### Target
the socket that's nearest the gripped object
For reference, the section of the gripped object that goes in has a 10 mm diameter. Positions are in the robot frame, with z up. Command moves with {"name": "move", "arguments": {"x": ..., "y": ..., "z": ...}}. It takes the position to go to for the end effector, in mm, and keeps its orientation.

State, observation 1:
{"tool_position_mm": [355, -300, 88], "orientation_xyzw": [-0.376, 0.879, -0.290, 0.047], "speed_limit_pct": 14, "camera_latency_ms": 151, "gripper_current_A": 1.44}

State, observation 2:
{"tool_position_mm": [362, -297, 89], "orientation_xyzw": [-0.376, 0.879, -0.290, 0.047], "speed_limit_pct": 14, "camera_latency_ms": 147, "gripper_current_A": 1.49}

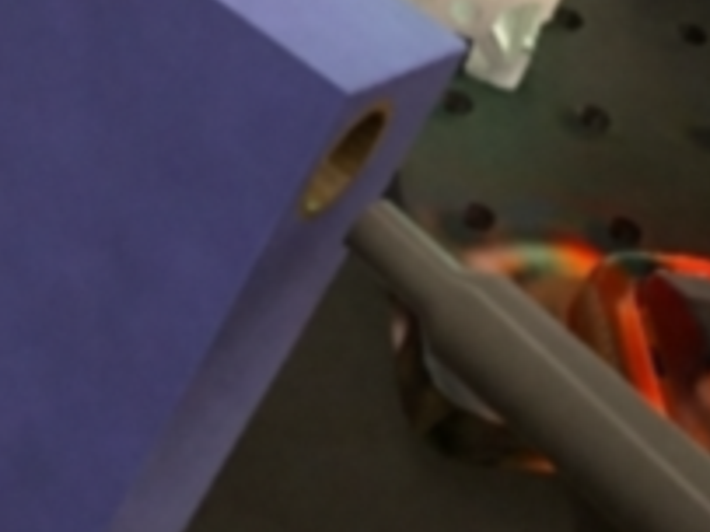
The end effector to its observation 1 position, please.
{"name": "move", "arguments": {"x": 355, "y": -300, "z": 88}}
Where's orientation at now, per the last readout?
[-0.376, 0.879, -0.290, 0.047]
